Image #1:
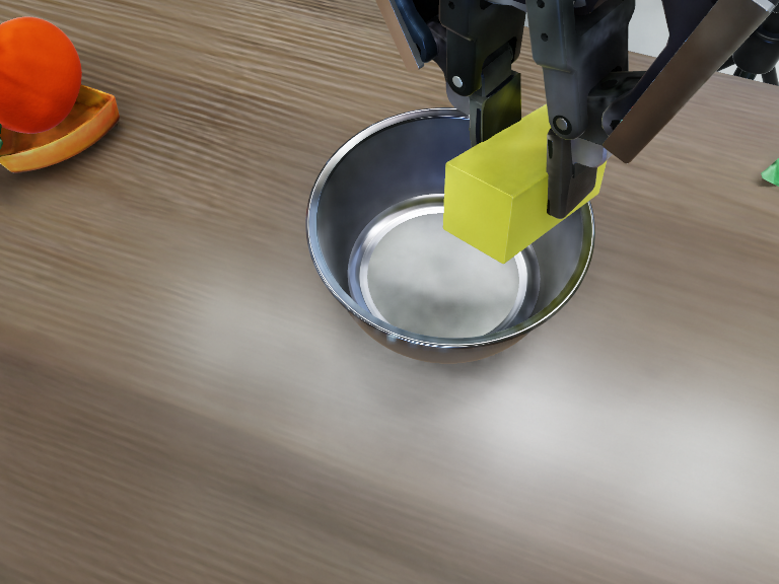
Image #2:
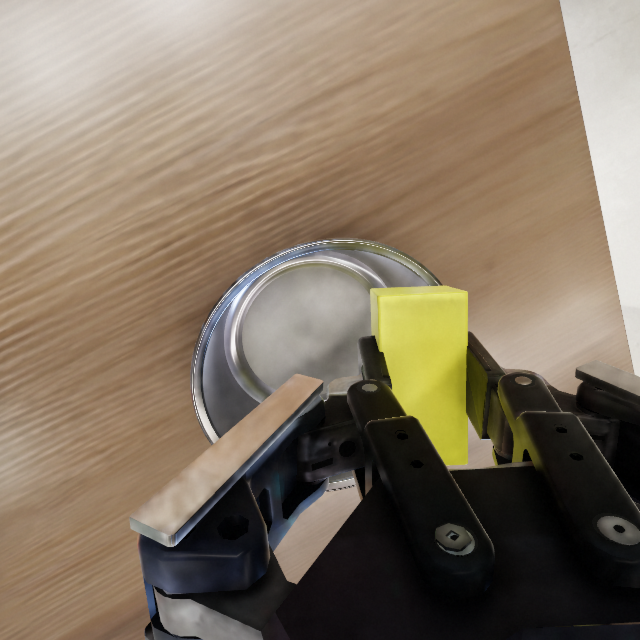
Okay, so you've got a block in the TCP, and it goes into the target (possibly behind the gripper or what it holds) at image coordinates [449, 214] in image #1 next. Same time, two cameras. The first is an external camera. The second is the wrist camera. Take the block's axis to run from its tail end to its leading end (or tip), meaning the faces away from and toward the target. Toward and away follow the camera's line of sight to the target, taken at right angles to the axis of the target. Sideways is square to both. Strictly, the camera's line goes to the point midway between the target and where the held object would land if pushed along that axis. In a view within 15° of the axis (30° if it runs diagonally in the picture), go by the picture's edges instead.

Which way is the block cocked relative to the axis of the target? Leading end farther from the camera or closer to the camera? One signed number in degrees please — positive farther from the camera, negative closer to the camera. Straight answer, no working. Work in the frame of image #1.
-17.0

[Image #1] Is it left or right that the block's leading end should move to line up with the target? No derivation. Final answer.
Left

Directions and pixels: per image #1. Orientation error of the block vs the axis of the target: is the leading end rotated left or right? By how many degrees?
4.0° right

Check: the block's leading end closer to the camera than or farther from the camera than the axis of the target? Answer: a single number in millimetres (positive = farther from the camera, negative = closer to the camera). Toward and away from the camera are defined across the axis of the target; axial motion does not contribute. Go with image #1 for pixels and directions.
-4.2

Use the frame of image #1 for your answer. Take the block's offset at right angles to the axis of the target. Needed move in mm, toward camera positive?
-4.2 mm
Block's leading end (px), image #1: (522, 212)
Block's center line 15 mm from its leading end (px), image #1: (527, 179)
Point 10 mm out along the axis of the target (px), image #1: (451, 200)
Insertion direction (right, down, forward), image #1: [0.02, 0.48, 0.88]
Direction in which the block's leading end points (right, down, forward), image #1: [0.02, 0.72, 0.69]
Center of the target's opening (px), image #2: (336, 378)
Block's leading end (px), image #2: (409, 362)
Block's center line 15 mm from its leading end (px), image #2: (416, 372)
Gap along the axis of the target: 15.5 mm
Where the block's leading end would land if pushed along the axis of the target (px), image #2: (394, 346)
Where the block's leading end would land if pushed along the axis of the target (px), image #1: (516, 234)

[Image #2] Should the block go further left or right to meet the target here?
left

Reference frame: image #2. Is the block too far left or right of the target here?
right
